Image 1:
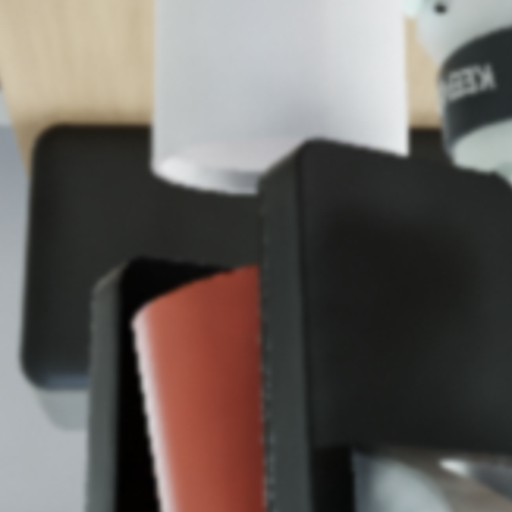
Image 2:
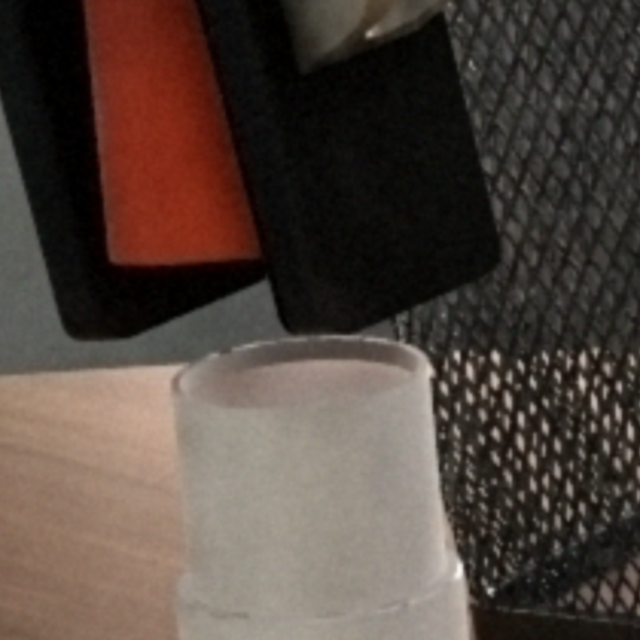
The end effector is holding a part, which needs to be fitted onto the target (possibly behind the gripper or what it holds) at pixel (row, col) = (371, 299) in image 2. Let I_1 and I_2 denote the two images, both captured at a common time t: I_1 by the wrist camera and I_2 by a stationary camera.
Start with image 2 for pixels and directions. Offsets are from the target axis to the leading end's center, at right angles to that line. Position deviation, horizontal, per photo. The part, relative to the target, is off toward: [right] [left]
Left

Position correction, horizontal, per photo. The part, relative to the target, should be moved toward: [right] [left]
Right

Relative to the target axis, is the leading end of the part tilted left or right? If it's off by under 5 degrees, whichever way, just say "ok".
ok

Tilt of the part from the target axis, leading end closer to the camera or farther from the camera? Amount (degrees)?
Closer, 10.6 degrees

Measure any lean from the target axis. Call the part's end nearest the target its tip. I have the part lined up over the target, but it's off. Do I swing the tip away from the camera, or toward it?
Away from the camera.

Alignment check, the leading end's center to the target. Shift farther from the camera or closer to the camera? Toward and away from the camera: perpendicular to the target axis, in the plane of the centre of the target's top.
Closer

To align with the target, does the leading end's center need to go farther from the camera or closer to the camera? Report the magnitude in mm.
Closer, 1.4 mm

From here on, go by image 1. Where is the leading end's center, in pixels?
[288, 292]

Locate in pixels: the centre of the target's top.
[280, 168]

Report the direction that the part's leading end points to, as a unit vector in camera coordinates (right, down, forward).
[-0.19, -0.88, 0.43]

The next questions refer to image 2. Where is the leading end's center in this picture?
[258, 247]

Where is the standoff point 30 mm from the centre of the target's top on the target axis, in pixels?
[269, 44]

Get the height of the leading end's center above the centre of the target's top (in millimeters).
11.4 mm

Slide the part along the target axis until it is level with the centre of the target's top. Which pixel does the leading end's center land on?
[270, 370]

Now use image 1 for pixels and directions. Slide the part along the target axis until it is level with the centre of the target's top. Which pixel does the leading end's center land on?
[286, 161]
